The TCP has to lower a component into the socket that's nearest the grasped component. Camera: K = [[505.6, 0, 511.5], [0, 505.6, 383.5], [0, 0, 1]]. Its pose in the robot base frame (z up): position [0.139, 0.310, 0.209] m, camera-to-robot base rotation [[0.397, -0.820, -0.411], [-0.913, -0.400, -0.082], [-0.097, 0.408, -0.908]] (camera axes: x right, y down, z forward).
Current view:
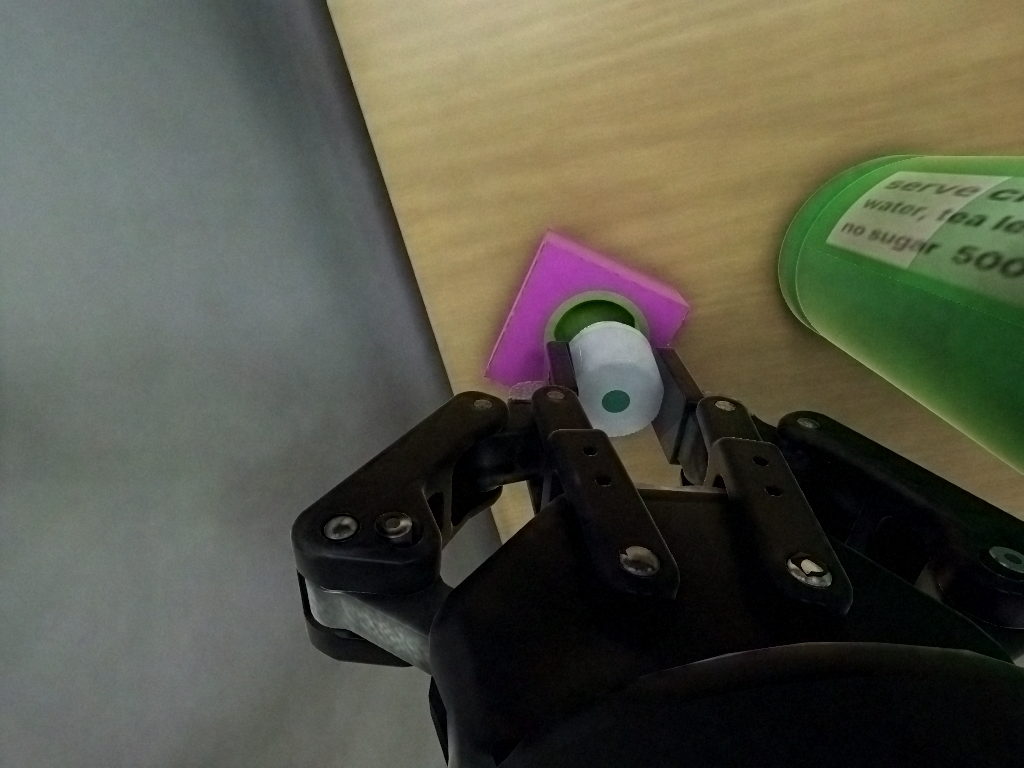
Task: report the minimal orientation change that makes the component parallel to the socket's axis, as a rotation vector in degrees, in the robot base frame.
[-7, 8, 0]
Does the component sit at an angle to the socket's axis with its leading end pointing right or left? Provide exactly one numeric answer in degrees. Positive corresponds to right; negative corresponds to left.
-1
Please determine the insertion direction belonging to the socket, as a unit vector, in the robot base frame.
[0.00, 0.00, -1.00]
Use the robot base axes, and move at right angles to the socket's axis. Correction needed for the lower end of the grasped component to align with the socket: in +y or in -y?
+y
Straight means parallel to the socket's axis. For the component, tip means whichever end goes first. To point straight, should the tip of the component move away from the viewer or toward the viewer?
away
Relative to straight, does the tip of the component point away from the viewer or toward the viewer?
toward
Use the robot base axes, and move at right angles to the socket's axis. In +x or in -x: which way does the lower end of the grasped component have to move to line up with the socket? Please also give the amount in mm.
+x, 1 mm
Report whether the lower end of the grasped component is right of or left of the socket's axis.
right
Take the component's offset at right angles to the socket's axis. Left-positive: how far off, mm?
-2 mm
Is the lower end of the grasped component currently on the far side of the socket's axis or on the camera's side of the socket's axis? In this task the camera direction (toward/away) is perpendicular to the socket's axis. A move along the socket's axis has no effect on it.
far side
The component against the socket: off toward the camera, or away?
away
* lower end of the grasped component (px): (605, 353)
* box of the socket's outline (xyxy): [552, 299, 640, 382]
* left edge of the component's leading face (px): (569, 360)
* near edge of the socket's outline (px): (588, 300)
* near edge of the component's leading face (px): (599, 321)
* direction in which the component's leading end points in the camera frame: [0.04, -0.57, 0.82]
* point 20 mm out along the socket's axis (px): (599, 362)
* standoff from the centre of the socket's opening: 6 mm
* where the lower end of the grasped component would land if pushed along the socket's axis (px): (604, 347)
